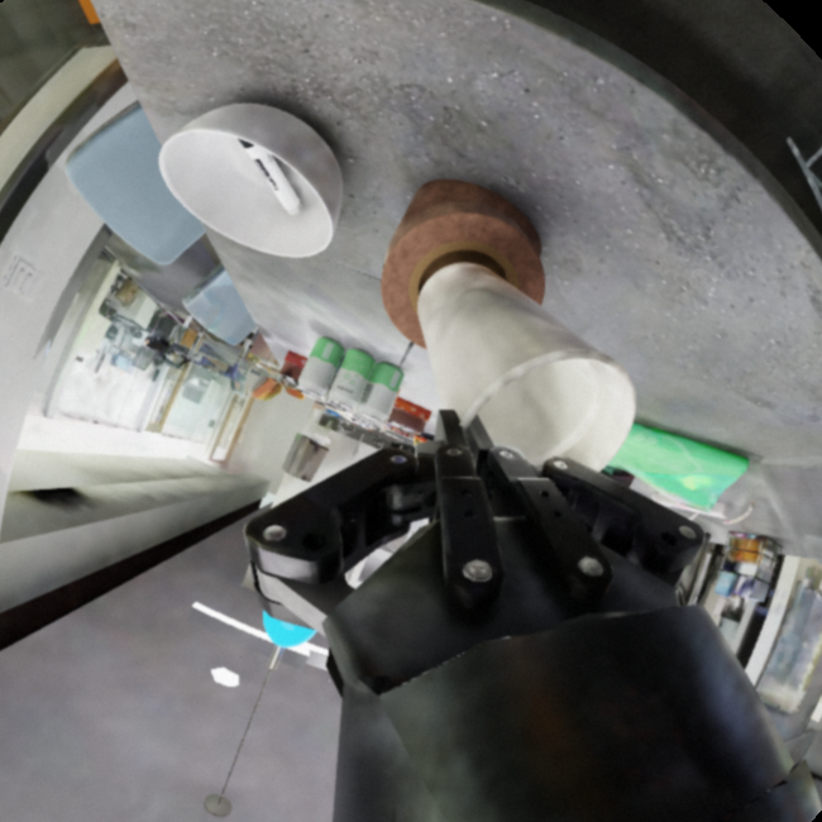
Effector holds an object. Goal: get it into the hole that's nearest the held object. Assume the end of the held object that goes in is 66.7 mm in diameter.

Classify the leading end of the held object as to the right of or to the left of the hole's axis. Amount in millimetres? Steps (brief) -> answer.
Leading end at (461, 303), hole at (464, 291)
Gap along the axis ≈ 17.9 mm
Pushed straight in, it lands at (459, 292)
Its miss has a component of 5.0 px left
Scale that way ≈ 1.31 px/mm
Offset = 5.0 / 1.31 = 3.8 mm
Final answer: 3.8 mm left

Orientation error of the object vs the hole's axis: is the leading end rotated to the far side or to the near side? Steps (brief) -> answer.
Leading end at (461, 303)
50 mm back along its center line: (483, 335)
If it were straight, that would be at (467, 343)
The difference has a component of 4.4 px to the near side
At about 1.31 px/mm, that's 4.4 / 1.31 = 3.4 mm
Its back end leans asin(3.4 / 50) = 4° that way, so its leading end points to the far side
Final answer: Far side

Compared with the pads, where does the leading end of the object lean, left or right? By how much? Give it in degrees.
8° left

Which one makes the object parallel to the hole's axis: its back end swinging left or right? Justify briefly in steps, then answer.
Leading end at (461, 303)
50 mm back along its center line: (483, 335)
If it were straight, that would be at (467, 343)
The difference has a component of 17.1 px right
At about 1.6 px/mm, that's 17.1 / 1.6 = 10.7 mm
Its back end leans asin(10.7 / 50) = 12° that way, so its leading end points left
Final answer: Left

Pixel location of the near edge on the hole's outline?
(456, 250)

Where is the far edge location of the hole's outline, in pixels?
(470, 328)

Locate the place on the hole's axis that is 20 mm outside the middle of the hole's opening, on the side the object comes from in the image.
(466, 304)

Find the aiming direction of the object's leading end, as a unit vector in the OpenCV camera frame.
[-0.12, -0.66, 0.74]

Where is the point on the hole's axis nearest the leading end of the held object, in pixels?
(466, 303)
